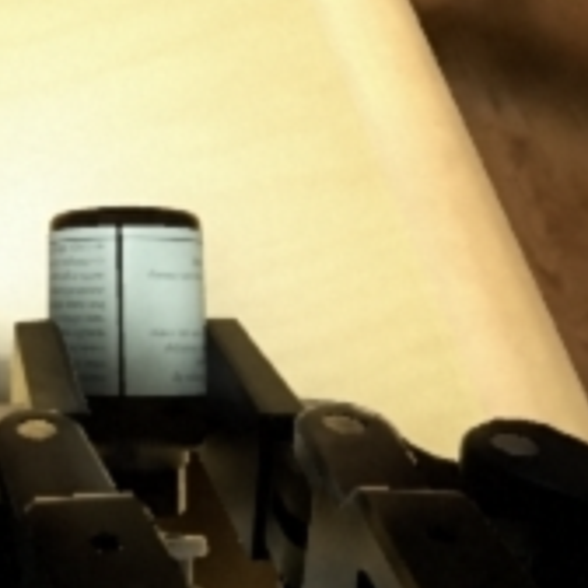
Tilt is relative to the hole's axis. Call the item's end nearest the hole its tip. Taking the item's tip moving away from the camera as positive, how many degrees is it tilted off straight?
8°
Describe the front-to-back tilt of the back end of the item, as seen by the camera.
Leaning toward the camera
